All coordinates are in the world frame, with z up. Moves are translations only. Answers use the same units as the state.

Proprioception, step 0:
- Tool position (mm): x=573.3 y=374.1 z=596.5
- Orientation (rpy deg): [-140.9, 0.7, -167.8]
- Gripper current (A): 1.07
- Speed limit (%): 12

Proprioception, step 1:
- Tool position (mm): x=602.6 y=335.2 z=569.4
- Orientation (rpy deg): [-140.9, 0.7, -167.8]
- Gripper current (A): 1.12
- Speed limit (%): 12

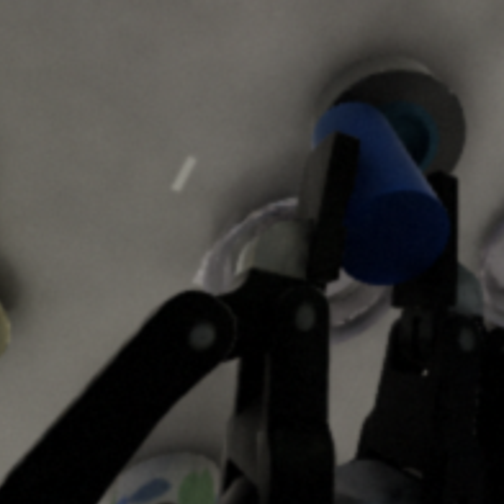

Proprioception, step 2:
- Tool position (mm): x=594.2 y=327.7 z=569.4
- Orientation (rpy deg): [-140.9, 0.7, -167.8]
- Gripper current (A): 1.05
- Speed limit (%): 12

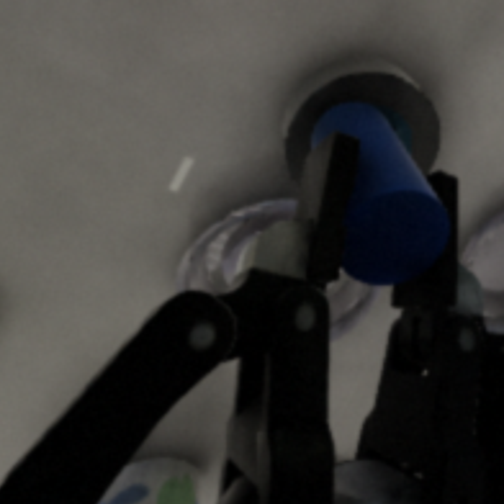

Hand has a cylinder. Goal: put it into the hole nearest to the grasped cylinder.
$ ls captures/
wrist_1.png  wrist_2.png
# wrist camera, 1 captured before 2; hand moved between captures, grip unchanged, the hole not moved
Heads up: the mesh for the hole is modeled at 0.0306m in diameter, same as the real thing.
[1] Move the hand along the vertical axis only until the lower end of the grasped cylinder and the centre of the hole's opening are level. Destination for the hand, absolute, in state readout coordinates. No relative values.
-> x=594.2 y=327.7 z=565.0
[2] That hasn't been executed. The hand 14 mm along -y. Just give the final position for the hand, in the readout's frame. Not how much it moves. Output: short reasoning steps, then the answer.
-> Now at x=594.2 y=327.7 z=569.4
Move by x=0.0 y=-14.0 z=0.0
x: 594.2 + 0.0 = 594.2
y: 327.7 - 14.0 = 313.7
z: 569.4 + 0.0 = 569.4
Final answer: x=594.2 y=313.7 z=569.4
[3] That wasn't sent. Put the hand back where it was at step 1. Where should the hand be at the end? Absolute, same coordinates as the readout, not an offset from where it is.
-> x=602.6 y=335.2 z=569.4
